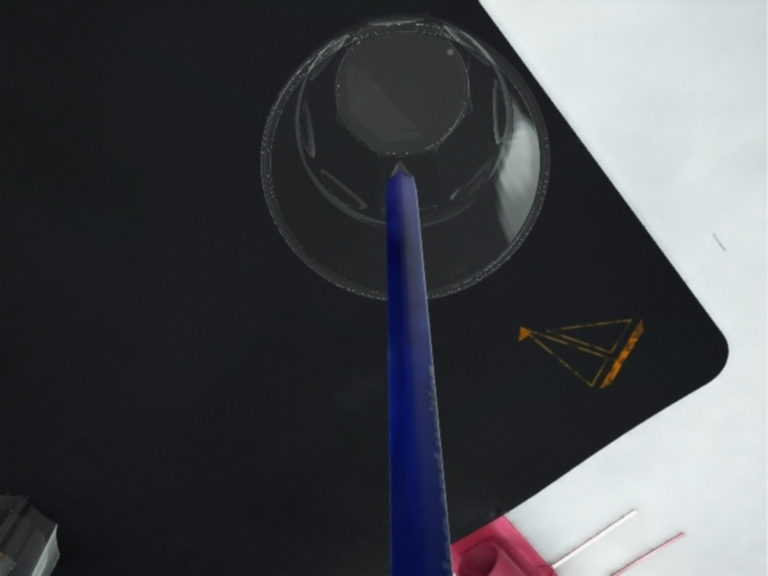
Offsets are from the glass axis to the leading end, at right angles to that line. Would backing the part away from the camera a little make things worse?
No

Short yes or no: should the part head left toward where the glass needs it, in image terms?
No

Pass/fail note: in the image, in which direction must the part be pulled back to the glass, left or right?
Right

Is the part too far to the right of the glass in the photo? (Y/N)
N

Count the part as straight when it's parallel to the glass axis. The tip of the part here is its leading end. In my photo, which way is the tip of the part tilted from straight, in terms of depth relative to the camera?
Toward the camera

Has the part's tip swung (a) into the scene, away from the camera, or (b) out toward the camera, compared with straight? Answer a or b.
b

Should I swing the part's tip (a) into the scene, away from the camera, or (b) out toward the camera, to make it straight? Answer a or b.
a
